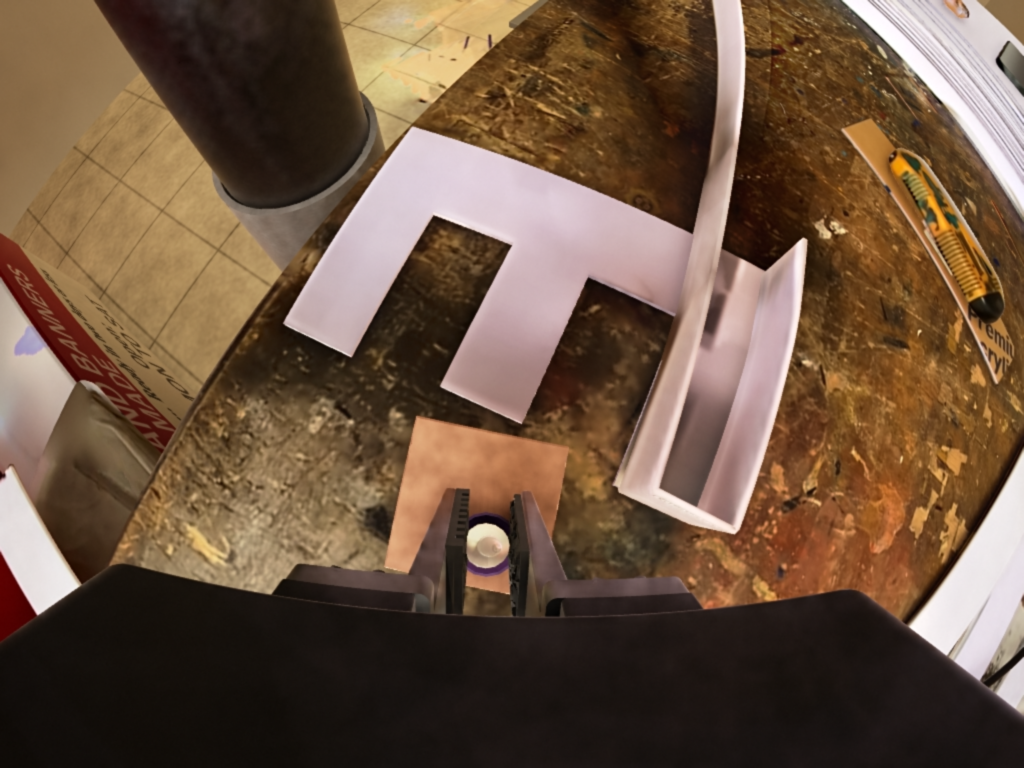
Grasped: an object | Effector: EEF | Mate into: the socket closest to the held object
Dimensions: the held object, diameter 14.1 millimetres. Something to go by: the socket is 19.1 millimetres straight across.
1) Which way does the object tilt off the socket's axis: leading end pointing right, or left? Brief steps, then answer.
Leading end at [485, 545]
50 mm back along its center line: [490, 547]
If it were straight, that would be at [484, 568]
The difference has a component of 6.6 px right
At about 4.62 px/mm, that's 6.6 / 4.62 = 1.4 mm
Its tail end leans asin(1.4 / 50) = 2° that way, so its leading end points left
Answer: left

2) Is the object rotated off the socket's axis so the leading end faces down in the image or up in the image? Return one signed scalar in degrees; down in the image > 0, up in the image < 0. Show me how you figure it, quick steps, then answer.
Leading end at [485, 545]
50 mm back along its center line: [490, 547]
If it were straight, that would be at [484, 568]
The difference has a component of 21.1 px up in the image
At about 4.5 px/mm, that's 21.1 / 4.5 = 4.7 mm
Its tail end leans asin(4.7 / 50) = 5° that way, so its leading end points down in the image
Answer: 5

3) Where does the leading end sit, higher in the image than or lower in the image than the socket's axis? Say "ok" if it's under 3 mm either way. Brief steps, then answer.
Leading end at [485, 545], socket at [486, 544]
Gap along the axis ≈ 3.1 mm
Pushed straight in, it lands at [485, 544]
Its miss has a component of 0.1 px down in the image
Scale that way ≈ 3.05 px/mm
Offset = 0.1 / 3.05 = 0.0 mm
Answer: ok

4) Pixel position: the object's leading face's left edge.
[463, 545]

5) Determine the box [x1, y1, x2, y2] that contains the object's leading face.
[463, 523, 508, 568]

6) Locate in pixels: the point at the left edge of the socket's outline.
[456, 544]

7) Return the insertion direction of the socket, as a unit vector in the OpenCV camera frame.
[-0.05, 0.22, 0.97]

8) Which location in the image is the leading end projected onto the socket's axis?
[486, 545]
